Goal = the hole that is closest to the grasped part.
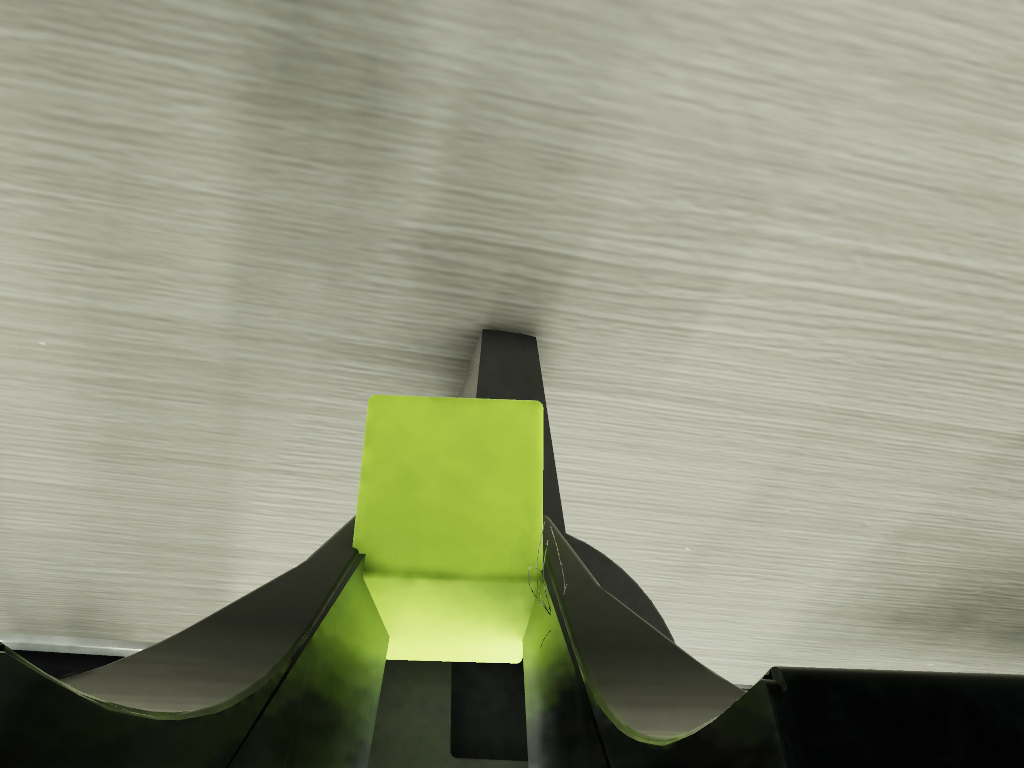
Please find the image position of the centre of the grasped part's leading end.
(456, 589)
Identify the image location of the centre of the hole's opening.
(520, 682)
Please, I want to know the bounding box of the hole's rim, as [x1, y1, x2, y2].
[450, 605, 594, 764]
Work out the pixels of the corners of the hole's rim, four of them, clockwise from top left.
(452, 605), (582, 616), (594, 764), (450, 757)
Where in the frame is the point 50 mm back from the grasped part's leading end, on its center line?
(451, 483)
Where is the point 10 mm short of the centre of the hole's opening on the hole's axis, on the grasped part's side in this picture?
(534, 665)
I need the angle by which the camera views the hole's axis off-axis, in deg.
24°
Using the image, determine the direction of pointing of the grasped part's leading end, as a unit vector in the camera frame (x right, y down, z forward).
[-0.04, 0.48, 0.88]
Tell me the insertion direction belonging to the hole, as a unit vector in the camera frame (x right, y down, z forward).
[-0.26, 0.59, 0.77]
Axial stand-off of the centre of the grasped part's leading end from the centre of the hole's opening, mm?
28.9 mm
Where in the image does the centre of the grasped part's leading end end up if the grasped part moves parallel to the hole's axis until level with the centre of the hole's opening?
(426, 647)
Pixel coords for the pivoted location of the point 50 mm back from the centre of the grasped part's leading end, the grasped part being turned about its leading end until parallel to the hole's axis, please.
(532, 439)
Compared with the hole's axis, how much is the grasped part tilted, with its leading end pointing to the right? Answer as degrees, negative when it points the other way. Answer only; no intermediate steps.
12
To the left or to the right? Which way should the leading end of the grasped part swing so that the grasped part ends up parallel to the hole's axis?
left
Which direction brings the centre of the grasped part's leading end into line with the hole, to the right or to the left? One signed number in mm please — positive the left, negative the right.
-20.0
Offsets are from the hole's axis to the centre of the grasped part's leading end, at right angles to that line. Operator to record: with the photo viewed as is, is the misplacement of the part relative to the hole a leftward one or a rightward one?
Leftward
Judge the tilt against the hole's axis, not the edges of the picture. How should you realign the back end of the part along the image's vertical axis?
Tilt it up
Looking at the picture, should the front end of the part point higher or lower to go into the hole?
lower
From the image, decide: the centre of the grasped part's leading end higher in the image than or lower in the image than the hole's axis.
higher
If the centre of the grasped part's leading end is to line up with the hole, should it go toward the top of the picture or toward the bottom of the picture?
down
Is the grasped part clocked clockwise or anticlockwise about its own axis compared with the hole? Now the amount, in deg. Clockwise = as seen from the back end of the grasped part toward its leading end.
clockwise, 1°
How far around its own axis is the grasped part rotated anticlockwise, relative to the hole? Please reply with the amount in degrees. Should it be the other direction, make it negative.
-1
